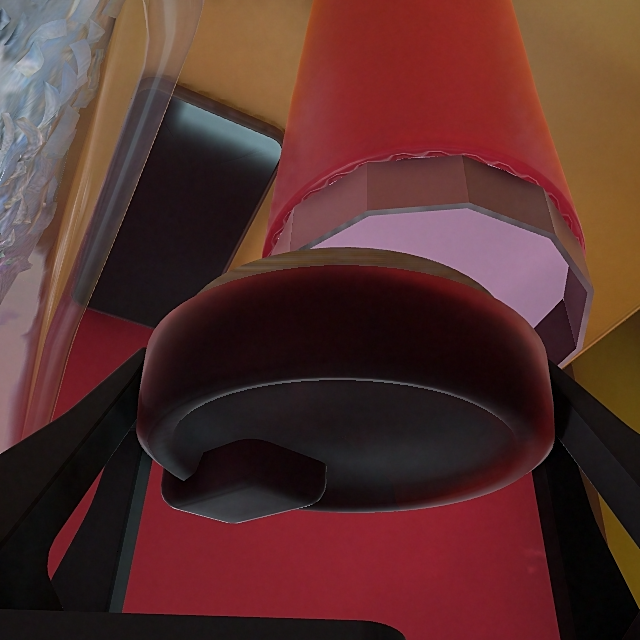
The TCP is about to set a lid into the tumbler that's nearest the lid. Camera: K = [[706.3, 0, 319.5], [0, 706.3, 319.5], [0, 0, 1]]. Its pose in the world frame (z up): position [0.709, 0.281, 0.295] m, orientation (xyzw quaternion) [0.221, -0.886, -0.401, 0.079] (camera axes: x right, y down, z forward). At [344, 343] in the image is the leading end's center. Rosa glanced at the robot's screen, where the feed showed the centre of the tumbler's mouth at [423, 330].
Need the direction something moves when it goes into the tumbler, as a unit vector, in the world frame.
[0.00, 0.00, -1.00]
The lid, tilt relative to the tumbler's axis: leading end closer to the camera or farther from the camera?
closer
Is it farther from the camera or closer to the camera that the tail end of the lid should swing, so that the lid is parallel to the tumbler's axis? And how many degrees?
11.3° closer
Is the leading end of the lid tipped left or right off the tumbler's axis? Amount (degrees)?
0.9° right
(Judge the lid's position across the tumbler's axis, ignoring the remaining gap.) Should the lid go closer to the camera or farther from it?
Farther
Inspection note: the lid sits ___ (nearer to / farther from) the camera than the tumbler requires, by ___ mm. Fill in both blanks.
Nearer to, 7.5 mm
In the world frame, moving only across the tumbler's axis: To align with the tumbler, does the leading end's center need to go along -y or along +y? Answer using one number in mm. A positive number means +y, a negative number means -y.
-3.4
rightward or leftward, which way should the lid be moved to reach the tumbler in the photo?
rightward
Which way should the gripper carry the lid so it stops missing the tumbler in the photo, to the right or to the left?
It should carry it to the right.
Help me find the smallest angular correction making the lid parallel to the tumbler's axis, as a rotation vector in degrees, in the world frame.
[10, 5, 0]
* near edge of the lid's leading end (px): [330, 246]
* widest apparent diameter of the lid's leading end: 326 px
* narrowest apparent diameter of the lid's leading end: 160 px
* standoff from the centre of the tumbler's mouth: 9.6 mm
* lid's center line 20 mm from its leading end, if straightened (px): [342, 418]
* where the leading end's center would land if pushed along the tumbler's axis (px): [344, 311]
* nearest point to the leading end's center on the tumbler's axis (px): [425, 361]
